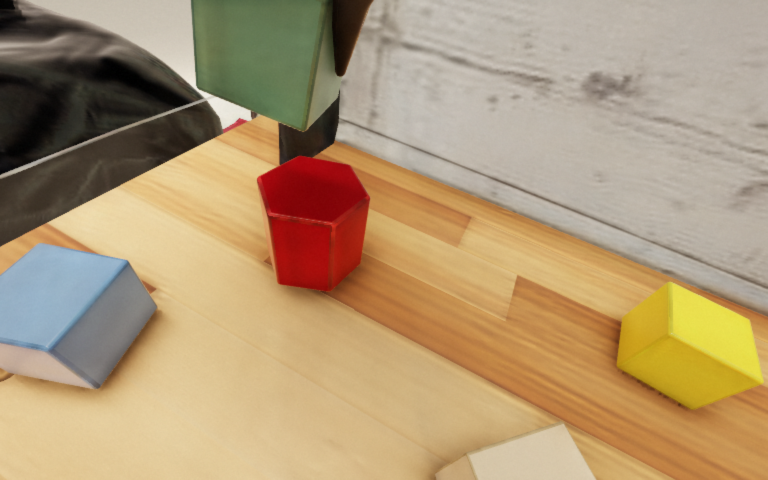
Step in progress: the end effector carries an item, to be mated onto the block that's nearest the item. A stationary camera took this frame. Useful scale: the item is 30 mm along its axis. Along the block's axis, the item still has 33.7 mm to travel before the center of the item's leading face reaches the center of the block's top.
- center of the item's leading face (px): [275, 95]
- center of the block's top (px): [313, 186]
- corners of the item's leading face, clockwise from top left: [194, 89], [251, 63], [338, 99], [304, 134]
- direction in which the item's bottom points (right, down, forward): [-0.31, 0.68, 0.66]
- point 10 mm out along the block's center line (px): [313, 163]
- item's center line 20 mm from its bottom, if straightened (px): [267, 12]
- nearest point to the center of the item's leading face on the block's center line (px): [312, 95]
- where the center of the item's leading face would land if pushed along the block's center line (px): [283, 188]
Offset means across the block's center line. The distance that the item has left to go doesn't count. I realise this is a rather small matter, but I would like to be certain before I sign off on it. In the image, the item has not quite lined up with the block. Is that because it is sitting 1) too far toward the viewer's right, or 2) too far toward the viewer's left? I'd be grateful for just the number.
2
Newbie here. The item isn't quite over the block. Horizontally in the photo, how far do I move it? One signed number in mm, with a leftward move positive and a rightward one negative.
-11 mm
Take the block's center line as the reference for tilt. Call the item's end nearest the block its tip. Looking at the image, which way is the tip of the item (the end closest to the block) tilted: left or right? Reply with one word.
left
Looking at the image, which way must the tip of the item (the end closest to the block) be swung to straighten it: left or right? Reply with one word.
right
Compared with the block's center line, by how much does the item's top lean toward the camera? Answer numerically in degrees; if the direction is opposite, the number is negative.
0
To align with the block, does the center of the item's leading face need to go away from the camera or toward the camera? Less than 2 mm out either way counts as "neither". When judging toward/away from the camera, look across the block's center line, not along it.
neither
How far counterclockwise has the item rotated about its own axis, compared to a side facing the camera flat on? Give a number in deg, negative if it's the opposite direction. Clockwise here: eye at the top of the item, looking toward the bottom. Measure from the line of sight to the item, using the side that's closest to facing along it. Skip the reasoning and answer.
-22
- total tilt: 10°
